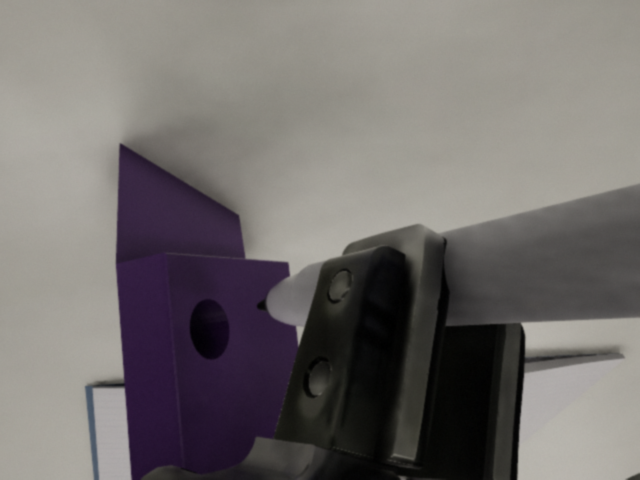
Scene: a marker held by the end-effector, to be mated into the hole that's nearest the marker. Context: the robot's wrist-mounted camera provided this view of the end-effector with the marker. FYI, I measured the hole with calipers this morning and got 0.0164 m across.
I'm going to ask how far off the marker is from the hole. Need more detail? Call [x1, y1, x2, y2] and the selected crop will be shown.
[80, 200, 340, 460]
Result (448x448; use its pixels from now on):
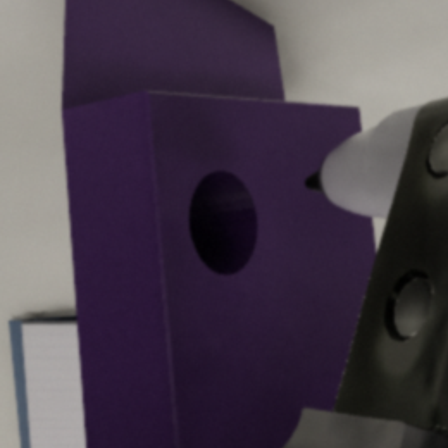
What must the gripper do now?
Tilt the marker's back end 25° to the far side, pivoting on its leading end. Move the marker 4.2 mm toward the bottom of the picture and 6.7 mm to the near side. Then slide it straight in.
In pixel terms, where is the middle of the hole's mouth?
(224, 222)
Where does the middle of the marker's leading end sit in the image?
(313, 182)
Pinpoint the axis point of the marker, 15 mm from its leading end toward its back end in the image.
(364, 174)
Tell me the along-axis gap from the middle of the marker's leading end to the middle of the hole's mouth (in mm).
13.2 mm
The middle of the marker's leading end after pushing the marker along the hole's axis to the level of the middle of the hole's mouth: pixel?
(247, 192)
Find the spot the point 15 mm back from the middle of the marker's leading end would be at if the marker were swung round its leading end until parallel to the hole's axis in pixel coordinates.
(394, 169)
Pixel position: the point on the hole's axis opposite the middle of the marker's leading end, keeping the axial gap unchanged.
(292, 212)
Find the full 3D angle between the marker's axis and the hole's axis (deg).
25°
